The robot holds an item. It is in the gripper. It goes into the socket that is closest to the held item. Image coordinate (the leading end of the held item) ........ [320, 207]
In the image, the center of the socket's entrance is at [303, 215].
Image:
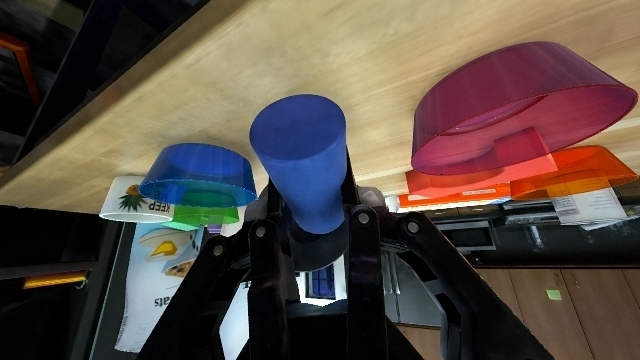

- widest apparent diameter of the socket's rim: 55 px
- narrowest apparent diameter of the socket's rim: 53 px
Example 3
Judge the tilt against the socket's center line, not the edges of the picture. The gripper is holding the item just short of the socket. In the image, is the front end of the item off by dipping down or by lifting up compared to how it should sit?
down
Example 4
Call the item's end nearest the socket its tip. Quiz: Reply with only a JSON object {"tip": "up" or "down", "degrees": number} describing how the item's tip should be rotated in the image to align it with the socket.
{"tip": "up", "degrees": 13}
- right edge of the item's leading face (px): [347, 206]
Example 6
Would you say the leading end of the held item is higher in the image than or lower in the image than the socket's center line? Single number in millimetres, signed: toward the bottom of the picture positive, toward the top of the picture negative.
-3.8
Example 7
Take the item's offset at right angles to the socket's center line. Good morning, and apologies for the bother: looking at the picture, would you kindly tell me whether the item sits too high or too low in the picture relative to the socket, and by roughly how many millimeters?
Too high, by 3.8 mm
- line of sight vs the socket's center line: 12°
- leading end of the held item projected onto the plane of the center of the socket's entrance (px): [320, 210]
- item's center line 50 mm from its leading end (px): [307, 164]
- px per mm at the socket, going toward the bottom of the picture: 1.4
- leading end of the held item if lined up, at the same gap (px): [302, 213]
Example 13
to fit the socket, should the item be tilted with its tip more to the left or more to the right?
left
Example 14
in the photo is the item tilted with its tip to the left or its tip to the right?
right
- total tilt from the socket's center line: 14°
